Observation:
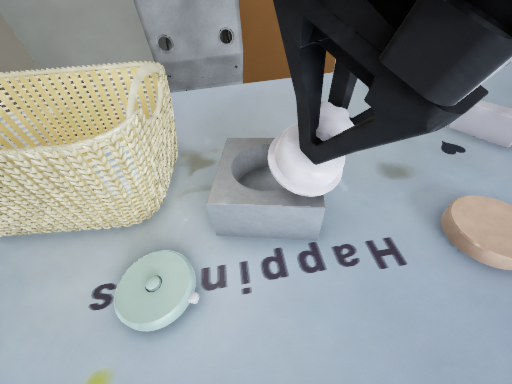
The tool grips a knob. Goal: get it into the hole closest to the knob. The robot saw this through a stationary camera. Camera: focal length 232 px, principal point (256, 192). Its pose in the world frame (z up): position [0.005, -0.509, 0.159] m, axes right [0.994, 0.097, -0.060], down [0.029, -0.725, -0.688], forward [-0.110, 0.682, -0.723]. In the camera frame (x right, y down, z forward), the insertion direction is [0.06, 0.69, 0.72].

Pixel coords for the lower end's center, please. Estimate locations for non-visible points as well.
(304, 162)
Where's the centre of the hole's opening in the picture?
(266, 165)
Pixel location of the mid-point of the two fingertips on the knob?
(320, 145)
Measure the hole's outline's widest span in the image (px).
72 px
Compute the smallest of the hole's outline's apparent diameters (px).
47 px
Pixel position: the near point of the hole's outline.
(263, 191)
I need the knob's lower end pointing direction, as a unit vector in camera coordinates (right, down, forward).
[-0.16, 0.44, 0.89]
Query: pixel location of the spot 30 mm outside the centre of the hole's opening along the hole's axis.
(265, 132)
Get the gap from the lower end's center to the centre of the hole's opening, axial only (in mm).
15.0 mm
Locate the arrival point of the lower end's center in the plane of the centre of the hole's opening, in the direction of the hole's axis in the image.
(302, 178)
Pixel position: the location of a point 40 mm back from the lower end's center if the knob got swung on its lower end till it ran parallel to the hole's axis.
(310, 107)
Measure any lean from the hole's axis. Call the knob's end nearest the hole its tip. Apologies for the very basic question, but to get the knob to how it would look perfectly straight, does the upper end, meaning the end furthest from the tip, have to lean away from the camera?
Yes
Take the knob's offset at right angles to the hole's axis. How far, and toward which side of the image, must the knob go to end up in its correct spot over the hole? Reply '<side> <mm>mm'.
left 27.5mm
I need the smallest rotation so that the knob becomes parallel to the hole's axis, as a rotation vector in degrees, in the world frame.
[-16, -14, 0]
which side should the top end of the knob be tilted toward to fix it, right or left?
left
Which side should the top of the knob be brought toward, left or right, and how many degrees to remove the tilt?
Left, 14°
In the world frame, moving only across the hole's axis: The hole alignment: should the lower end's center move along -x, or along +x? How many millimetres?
-x, 27.3 mm
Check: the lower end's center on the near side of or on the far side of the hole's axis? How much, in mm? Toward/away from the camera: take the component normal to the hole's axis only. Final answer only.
Near side, 14.3 mm
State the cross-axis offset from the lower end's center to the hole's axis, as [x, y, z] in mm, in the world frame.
[-27.3, 14.6, 0.0]
